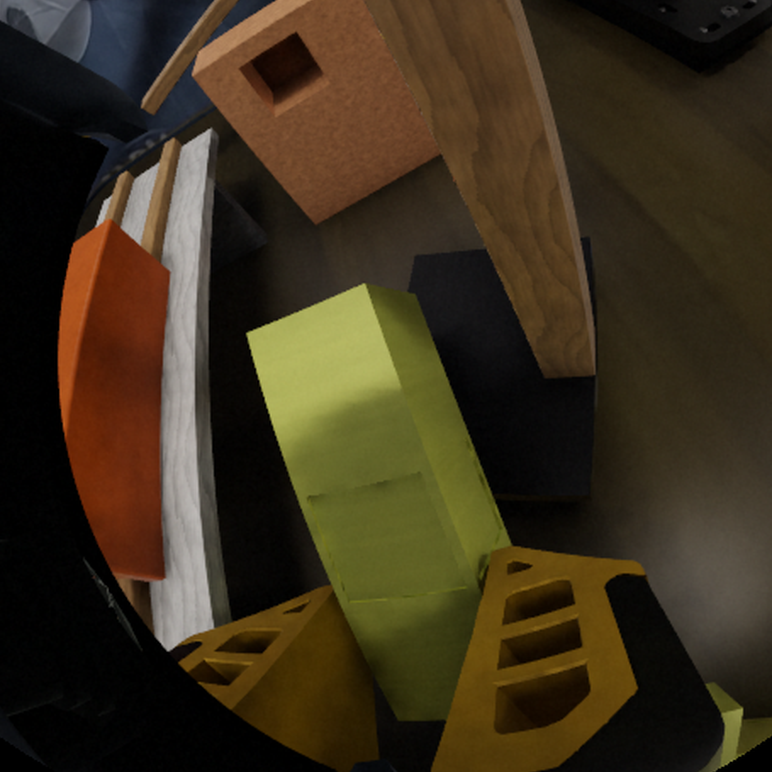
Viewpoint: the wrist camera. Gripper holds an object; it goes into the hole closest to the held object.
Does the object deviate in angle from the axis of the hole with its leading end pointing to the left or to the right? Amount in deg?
4.0° left
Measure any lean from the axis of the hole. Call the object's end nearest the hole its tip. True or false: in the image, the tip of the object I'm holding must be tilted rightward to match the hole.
True
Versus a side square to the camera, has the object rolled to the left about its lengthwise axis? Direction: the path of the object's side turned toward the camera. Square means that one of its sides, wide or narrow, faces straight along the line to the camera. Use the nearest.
yes
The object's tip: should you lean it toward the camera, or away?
away
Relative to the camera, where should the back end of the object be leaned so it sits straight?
Toward the camera
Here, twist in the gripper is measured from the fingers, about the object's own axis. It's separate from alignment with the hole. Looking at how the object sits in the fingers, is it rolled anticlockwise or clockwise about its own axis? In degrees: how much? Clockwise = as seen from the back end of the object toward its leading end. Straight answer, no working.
6.4° anticlockwise
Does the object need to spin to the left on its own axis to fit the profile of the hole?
no
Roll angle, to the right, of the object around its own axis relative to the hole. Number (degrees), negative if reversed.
-5.4
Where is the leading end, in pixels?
[336, 313]
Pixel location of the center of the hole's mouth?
[285, 75]
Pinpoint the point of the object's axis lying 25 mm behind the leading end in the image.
[371, 417]
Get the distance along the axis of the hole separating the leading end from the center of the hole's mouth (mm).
137.0
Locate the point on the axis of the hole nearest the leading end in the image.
[335, 313]
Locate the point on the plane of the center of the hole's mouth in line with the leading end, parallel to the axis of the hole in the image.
[285, 76]
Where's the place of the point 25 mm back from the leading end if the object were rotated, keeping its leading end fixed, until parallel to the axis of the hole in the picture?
[361, 409]
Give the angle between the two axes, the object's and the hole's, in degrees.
26.5
